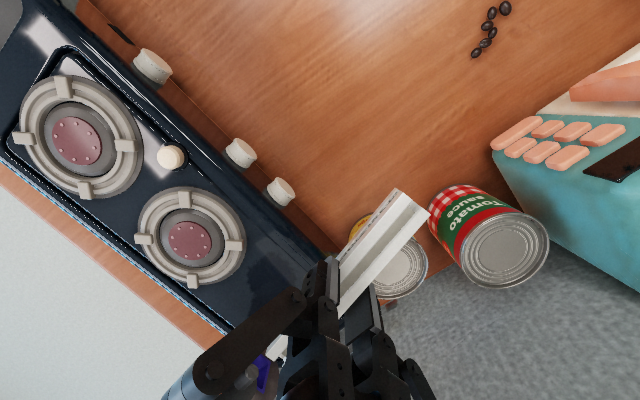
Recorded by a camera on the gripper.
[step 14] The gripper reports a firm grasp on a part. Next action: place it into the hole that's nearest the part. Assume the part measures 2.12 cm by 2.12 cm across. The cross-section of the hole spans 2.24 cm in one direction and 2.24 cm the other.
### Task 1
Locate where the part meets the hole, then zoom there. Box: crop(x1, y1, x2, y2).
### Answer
crop(200, 270, 330, 400)
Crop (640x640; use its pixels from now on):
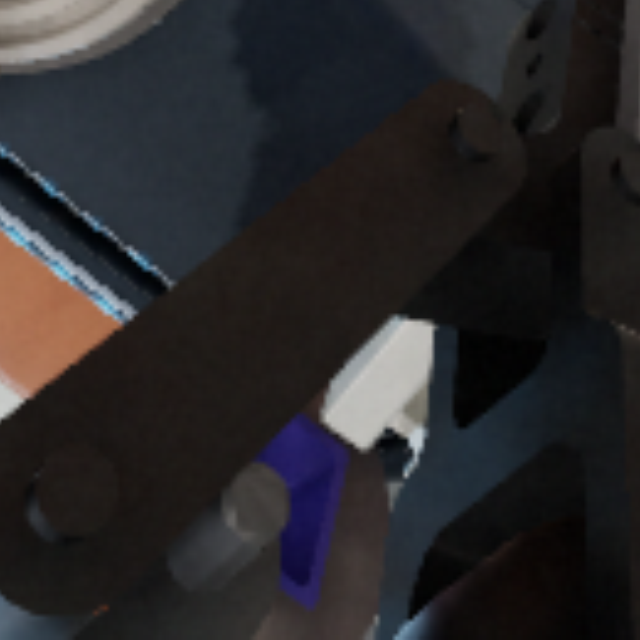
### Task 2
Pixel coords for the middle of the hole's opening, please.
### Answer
(268, 477)
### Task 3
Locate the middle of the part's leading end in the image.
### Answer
(399, 407)
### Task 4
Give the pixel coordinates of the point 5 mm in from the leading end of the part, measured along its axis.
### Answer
(421, 382)
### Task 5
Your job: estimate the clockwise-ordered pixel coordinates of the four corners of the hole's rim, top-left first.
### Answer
(233, 372), (337, 455), (306, 591), (189, 502)
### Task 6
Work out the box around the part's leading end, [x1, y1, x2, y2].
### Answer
[319, 312, 471, 511]
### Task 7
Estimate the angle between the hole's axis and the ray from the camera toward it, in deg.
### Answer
49
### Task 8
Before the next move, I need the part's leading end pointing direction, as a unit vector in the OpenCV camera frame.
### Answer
[-0.61, 0.77, 0.17]
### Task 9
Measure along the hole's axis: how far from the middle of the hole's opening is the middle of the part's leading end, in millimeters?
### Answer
32.1 mm
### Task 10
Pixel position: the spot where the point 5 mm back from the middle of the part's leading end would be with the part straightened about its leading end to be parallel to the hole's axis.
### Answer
(425, 388)
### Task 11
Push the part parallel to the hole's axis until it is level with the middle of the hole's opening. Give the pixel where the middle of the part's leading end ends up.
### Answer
(243, 523)
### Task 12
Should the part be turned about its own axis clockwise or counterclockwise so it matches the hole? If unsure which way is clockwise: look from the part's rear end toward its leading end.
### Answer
Counterclockwise
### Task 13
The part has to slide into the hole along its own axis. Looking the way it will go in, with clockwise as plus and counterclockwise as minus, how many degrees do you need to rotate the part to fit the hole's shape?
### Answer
-6°
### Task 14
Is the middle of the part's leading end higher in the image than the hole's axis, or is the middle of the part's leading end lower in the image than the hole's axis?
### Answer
Lower
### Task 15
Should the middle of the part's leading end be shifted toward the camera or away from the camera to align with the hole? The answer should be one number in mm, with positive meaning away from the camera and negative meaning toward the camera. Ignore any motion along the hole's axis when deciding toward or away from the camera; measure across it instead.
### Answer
+8.4
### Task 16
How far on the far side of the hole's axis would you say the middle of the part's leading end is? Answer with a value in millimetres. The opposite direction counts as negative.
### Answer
-8.4
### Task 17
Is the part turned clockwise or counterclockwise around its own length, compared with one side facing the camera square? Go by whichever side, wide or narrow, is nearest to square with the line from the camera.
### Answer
Counterclockwise
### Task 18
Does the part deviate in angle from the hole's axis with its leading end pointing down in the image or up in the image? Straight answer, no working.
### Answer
Down
